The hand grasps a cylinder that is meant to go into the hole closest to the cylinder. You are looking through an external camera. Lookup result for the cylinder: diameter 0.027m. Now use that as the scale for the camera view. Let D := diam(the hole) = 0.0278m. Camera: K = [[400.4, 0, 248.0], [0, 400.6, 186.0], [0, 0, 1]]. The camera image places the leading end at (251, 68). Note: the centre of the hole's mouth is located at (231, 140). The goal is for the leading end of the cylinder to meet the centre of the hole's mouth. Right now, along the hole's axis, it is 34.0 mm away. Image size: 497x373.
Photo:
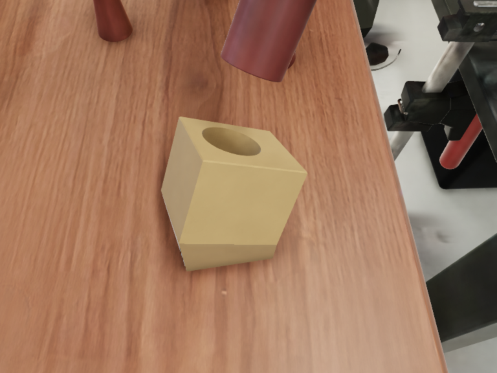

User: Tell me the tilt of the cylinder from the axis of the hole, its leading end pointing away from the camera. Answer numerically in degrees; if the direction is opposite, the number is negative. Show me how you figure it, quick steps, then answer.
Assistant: If it were straight, the cylinder would be seen about 79° from end-on
It's seen about 80° from end-on
Its tail end leans 80 - 79 = 1° further from the camera, so its leading end points nearer to the camera
=> -1
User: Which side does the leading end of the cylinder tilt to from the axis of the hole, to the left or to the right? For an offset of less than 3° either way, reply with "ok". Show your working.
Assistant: Leading end at (251, 68)
20 mm back along its center line: (270, 18)
If it were straight, that would be at (267, 17)
The difference has a component of 3.5 px to the right
At about 2.61 px/mm, that's 3.5 / 2.61 = 1.3 mm
Its tail end leans asin(1.3 / 20) = 4° that way, so its leading end points to the left
=> left
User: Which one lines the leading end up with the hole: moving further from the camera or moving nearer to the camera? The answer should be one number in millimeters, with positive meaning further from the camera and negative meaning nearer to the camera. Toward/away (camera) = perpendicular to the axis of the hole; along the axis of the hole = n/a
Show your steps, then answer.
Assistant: Leading end at (251, 68), hole at (231, 140)
Gap along the axis ≈ 34.0 mm
Pushed straight in, it lands at (227, 142)
Its miss has a component of 3.2 px nearer to the camera
Scale that way ≈ 0.82 px/mm
Offset = 3.2 / 0.82 = 3.9 mm
=> 3.9
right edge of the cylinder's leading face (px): (281, 81)
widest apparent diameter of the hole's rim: 62 px
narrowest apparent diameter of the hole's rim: 22 px
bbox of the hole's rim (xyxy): [201, 127, 260, 155]
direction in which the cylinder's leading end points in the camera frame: [-0.37, 0.83, 0.42]
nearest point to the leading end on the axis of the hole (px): (255, 67)
